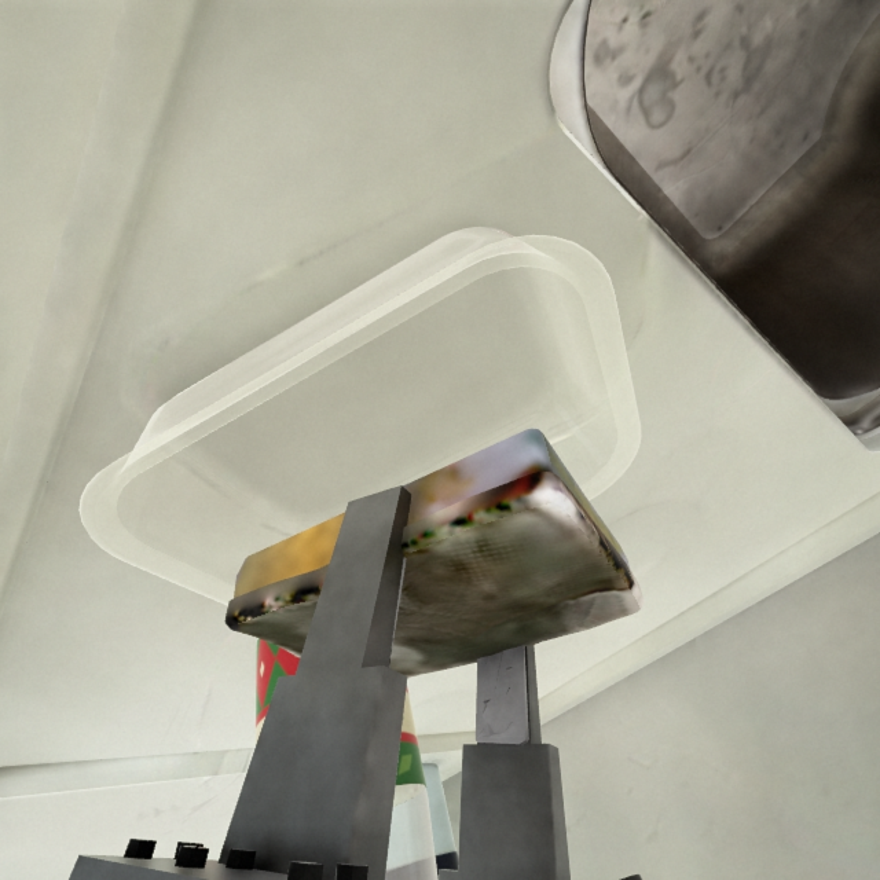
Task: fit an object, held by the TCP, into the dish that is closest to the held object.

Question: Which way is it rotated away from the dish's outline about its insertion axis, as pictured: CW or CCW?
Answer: CCW
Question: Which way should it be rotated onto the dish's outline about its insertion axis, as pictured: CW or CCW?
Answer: CW
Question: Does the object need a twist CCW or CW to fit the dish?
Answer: It needs a 6° twist CW.
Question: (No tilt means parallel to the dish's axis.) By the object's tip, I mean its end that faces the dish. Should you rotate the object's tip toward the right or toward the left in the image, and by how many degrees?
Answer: Toward the left, 11°
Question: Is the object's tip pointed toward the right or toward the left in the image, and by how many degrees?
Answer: Toward the right, 11°
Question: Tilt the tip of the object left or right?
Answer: Left
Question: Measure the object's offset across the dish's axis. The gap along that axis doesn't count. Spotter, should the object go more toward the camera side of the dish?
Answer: No
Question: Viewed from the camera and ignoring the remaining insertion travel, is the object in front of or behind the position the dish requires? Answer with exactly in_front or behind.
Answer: in_front
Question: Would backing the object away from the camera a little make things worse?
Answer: No
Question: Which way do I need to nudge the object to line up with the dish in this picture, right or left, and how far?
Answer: Left, 8 mm
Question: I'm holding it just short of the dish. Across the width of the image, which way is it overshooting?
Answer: To the right.
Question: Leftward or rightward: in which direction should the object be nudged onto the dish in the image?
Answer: Leftward
